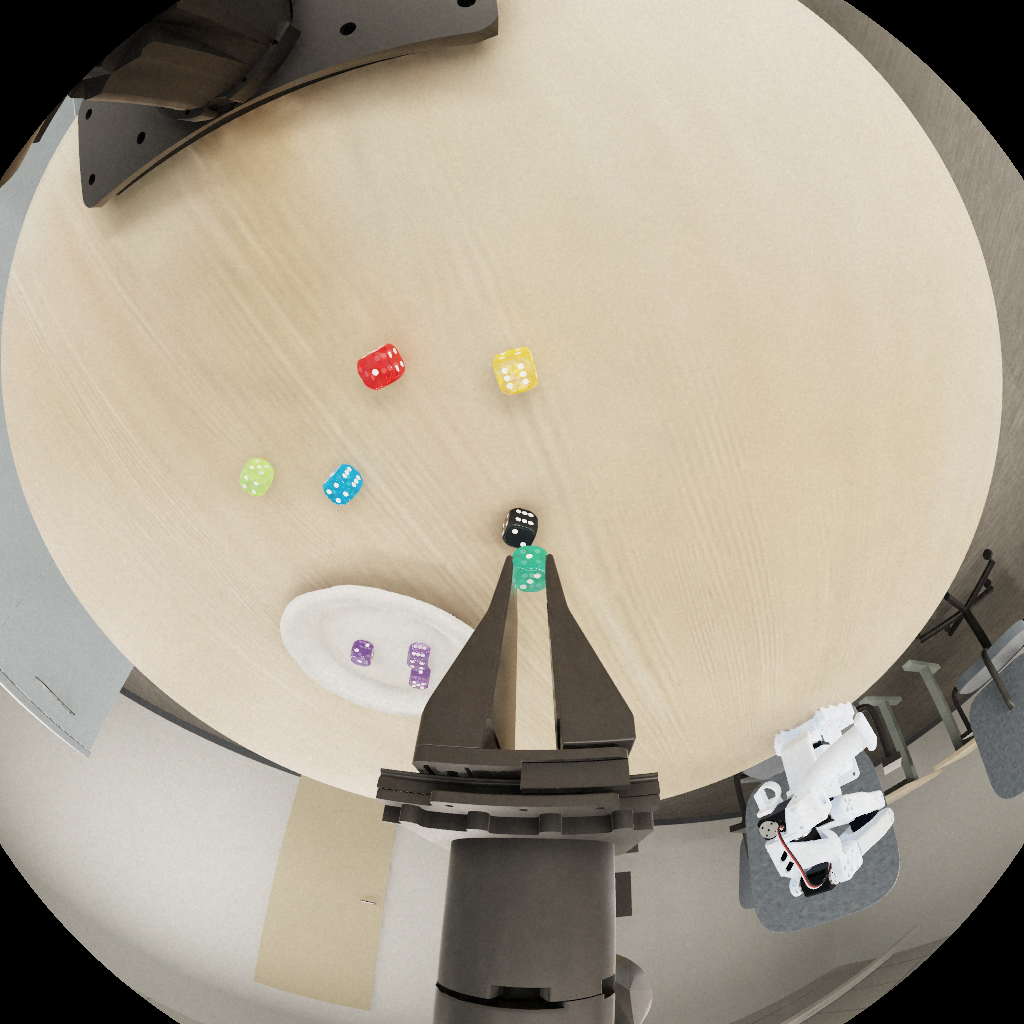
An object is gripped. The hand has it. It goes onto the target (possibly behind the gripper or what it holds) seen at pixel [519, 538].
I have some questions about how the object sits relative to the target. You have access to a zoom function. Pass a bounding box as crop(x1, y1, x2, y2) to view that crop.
crop(460, 440, 600, 580)
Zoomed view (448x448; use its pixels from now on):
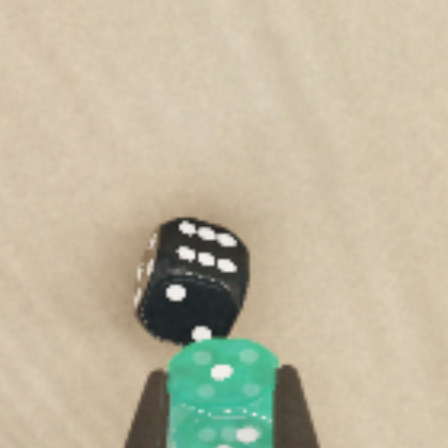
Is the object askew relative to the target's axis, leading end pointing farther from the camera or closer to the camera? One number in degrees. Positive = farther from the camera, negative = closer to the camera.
-1
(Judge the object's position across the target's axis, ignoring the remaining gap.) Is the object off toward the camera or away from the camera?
toward the camera
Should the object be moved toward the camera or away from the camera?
away from the camera
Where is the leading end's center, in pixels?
(226, 373)
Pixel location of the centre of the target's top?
(189, 313)
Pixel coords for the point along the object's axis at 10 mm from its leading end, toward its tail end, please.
(225, 429)
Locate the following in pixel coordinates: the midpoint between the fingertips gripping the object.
(232, 400)
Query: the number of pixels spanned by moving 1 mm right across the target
7.1
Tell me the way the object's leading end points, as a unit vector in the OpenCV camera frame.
[0.06, -0.60, 0.79]
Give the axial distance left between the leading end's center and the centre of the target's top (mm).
17 mm
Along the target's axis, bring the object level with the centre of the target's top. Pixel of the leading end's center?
(227, 290)
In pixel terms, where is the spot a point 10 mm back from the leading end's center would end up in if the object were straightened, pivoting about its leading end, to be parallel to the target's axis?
(226, 428)
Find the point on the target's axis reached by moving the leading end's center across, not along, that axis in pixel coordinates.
(185, 398)
